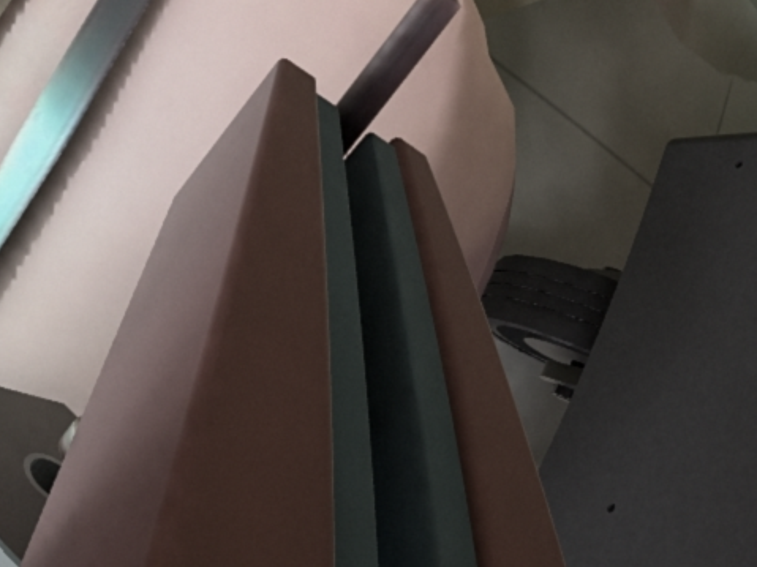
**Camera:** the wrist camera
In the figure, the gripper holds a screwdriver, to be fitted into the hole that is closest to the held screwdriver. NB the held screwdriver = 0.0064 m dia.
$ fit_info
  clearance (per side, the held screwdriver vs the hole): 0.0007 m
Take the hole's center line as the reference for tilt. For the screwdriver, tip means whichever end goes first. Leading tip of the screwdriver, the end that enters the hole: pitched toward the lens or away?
Away

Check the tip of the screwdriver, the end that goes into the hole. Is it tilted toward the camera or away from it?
Away from it

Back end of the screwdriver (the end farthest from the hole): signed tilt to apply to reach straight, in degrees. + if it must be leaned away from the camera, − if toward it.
11°
